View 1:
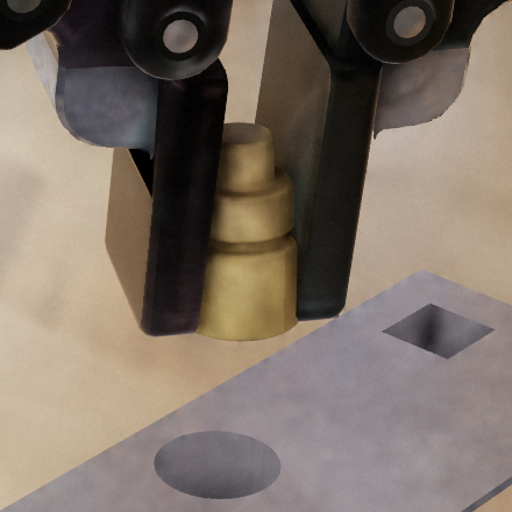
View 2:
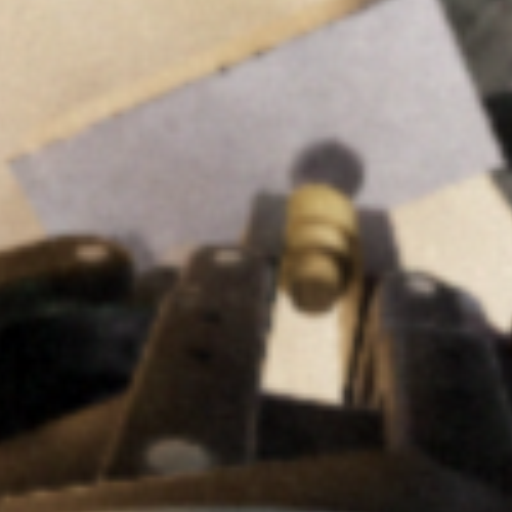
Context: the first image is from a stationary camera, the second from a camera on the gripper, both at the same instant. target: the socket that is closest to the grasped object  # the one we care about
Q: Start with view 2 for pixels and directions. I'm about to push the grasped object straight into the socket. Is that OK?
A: No. Swing the grasped object's tail end 5 degrees toward the viewer, pivoting on its leading end. Shift the grasped object 2.5 mm to the right. Then slide it straight in.
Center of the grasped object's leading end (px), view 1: (238, 317)
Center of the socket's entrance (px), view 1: (217, 464)
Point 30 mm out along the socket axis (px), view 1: (224, 253)
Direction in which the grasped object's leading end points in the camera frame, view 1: [-0.04, 0.92, 0.40]
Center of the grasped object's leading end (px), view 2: (315, 220)
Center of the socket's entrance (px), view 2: (326, 175)
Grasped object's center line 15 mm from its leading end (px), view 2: (314, 264)
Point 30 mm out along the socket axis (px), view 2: (329, 241)
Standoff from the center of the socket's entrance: 20.4 mm
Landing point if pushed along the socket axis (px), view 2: (314, 177)
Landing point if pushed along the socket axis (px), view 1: (233, 458)

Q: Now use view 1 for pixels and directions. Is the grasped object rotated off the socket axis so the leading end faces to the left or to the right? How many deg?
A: 1 degree right
